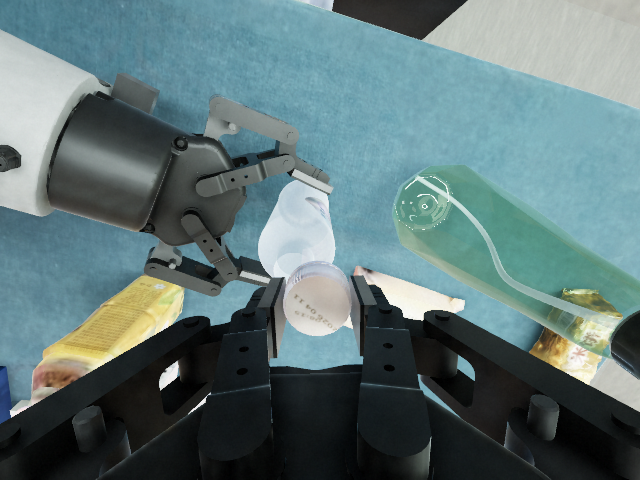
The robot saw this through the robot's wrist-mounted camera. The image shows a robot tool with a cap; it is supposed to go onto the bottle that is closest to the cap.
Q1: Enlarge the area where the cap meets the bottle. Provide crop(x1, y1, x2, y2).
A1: crop(260, 200, 400, 340)
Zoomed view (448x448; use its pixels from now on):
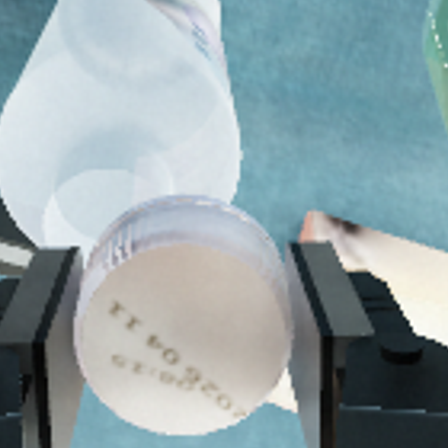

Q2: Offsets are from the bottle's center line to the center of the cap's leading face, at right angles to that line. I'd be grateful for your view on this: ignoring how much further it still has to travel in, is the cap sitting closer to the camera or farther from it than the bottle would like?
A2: closer

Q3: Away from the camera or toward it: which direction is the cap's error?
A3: Toward the camera.

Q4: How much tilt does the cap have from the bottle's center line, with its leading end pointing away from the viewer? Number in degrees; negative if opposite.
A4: 7

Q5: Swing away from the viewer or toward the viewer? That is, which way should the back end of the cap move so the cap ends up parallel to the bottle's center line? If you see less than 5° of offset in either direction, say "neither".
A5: Away

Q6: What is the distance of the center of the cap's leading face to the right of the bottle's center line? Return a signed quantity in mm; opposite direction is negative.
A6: 14.0

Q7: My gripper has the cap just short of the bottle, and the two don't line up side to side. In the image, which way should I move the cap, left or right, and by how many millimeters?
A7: Left, 14.0 mm

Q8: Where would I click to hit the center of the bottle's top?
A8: (107, 228)

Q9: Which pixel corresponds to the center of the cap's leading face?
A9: (184, 291)

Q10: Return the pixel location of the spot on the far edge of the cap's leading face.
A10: (178, 385)

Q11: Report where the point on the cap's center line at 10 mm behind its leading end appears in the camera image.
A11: (184, 316)

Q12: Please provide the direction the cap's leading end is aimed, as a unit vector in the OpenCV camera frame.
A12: [-0.01, -0.21, 0.98]

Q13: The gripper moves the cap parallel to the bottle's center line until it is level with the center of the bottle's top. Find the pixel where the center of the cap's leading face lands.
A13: (181, 208)
